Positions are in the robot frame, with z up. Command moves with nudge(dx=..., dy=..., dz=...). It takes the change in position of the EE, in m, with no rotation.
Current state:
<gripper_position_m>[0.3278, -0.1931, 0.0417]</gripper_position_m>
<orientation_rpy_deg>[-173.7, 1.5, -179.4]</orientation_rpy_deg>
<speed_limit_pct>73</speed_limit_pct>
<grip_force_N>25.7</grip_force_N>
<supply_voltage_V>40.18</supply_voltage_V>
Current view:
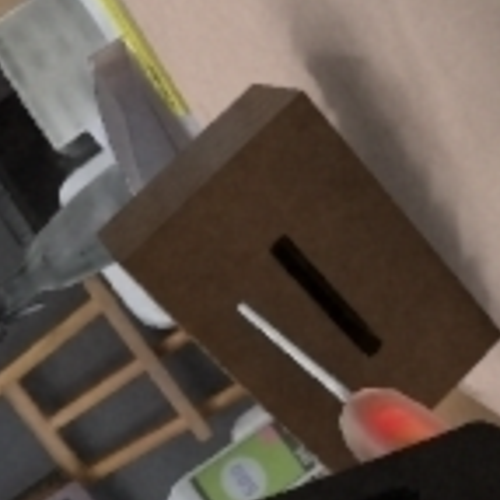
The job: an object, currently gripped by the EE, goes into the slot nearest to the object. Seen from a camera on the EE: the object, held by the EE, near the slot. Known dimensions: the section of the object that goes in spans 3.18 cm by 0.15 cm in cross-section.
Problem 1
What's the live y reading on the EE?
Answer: -0.1931 m
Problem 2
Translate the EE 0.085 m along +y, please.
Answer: nudge(dx=0.0000, dy=0.0850, dz=0.0000)
